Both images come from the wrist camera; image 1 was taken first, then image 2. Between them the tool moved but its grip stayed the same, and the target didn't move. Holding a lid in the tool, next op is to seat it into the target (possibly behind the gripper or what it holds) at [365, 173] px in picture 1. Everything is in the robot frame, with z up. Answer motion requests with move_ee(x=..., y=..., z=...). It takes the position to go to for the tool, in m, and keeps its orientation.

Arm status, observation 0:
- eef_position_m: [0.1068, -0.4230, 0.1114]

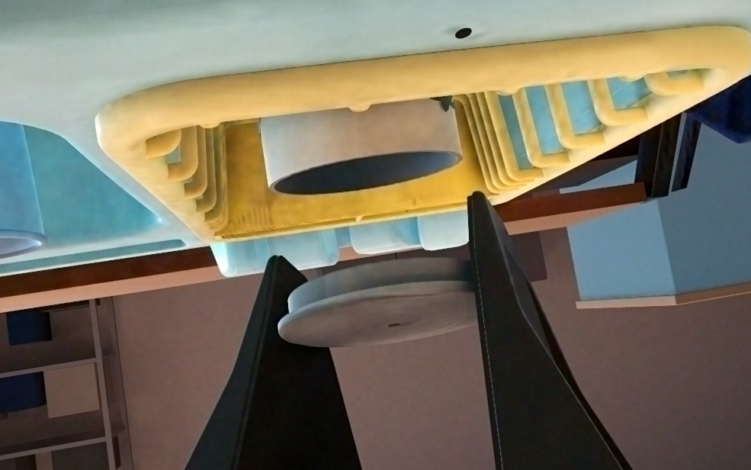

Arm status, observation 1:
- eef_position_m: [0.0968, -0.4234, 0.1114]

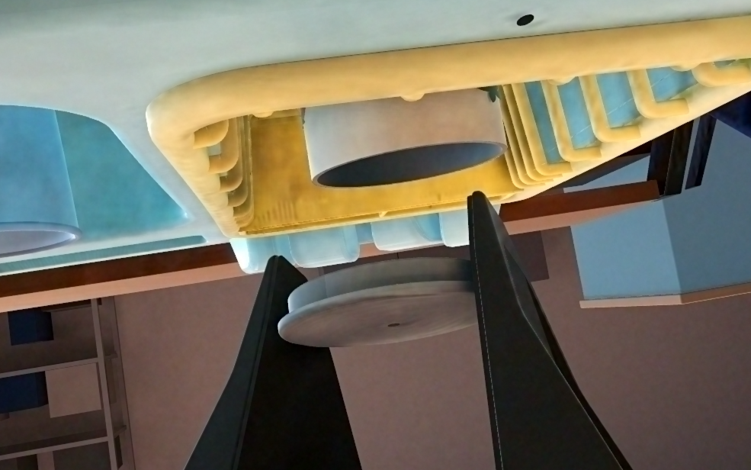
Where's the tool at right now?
[0.0968, -0.4234, 0.1114]
